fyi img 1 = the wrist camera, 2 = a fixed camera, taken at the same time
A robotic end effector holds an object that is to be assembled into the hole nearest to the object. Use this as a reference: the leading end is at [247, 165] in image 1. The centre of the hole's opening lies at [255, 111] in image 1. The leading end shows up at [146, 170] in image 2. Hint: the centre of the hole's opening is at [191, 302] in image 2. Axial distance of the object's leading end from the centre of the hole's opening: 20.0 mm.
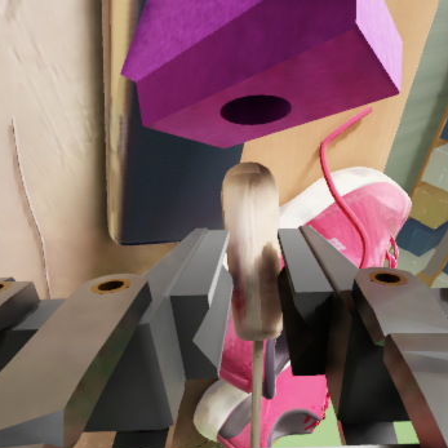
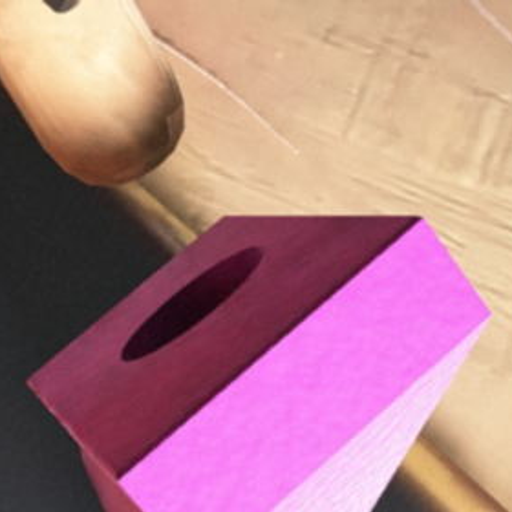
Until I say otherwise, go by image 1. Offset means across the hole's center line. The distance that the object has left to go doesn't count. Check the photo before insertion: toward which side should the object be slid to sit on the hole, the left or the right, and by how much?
The right, 4.5 mm

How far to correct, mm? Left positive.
-4.5 mm

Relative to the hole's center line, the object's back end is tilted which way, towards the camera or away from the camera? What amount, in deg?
towards, 7.0°

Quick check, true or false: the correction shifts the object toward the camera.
False

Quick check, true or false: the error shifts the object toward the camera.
True

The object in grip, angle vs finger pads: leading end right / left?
left

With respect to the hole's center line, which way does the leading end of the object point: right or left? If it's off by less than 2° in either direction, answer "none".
none
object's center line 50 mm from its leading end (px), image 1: [256, 294]
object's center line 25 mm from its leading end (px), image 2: [55, 21]
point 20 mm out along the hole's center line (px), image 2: [110, 199]
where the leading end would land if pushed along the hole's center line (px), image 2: [225, 273]
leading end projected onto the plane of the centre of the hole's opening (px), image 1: [243, 106]
